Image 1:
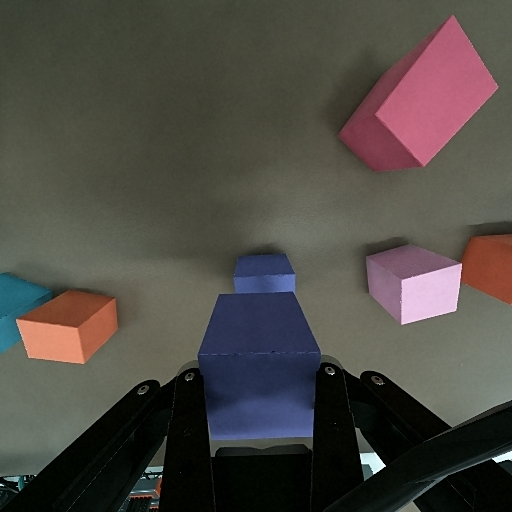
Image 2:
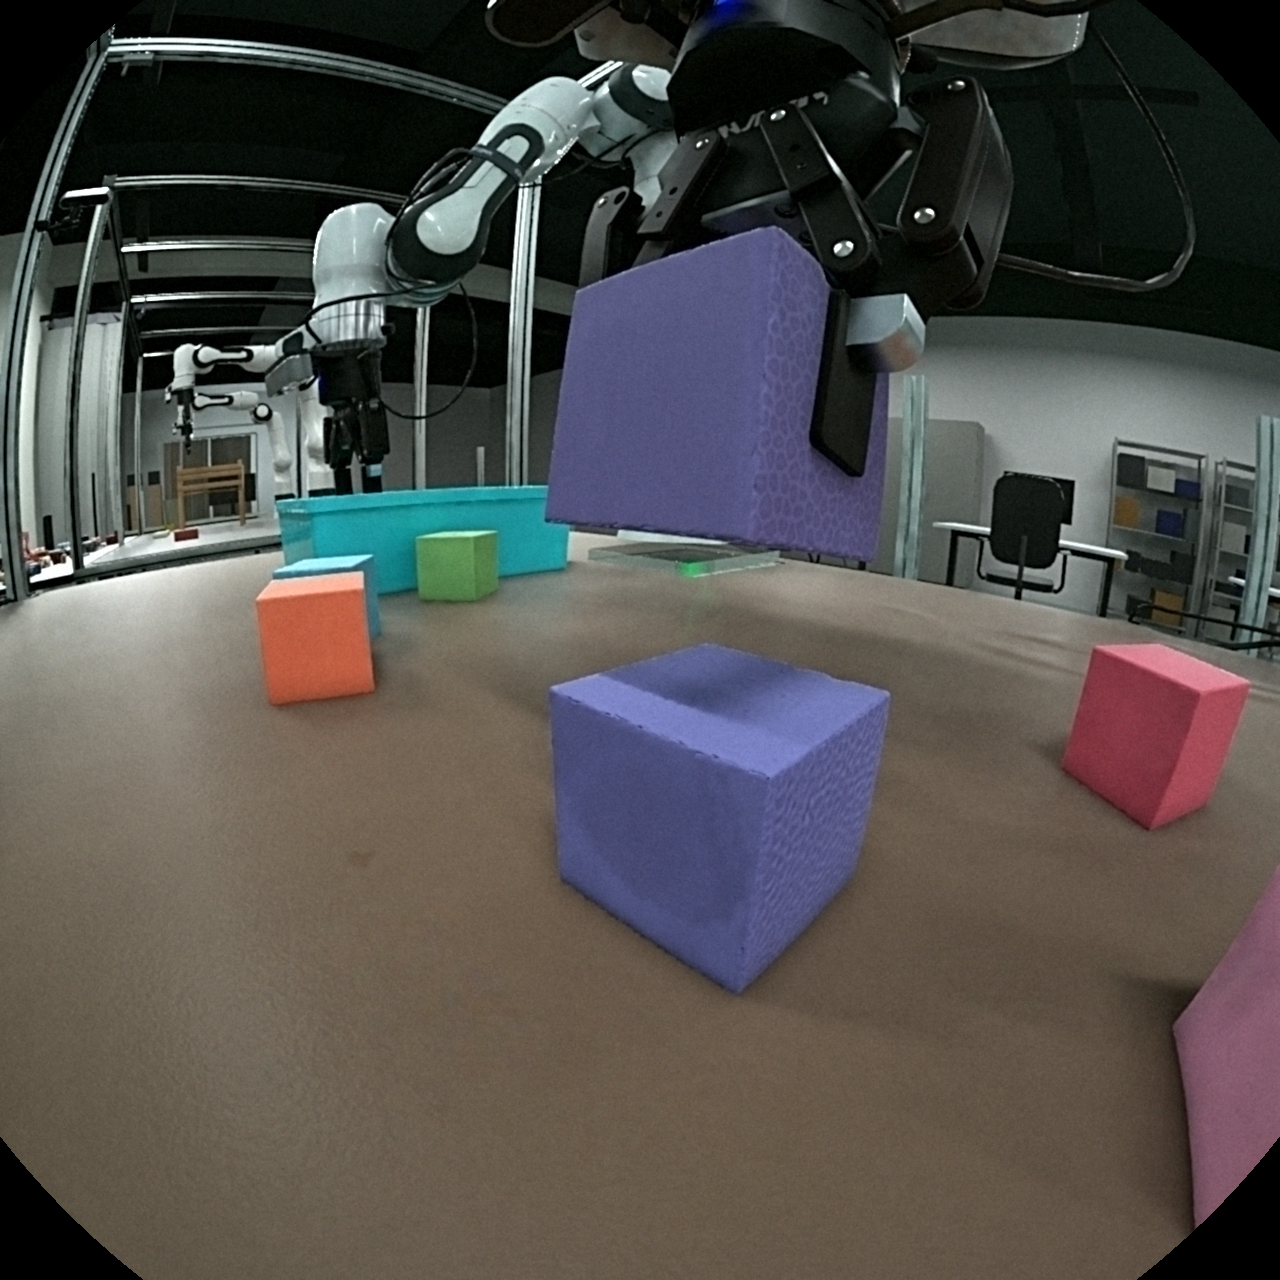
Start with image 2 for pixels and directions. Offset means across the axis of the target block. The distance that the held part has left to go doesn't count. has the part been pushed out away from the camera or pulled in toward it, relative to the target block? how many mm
pushed out away from the camera, 9.0 mm
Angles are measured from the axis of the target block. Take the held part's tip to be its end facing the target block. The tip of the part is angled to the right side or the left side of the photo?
It is angled to the left side.
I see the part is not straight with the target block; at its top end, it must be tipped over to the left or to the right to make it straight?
It must be tipped to the left.
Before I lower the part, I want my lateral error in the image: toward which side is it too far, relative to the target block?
The left.
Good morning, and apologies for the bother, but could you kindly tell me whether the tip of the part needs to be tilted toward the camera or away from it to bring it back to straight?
Away
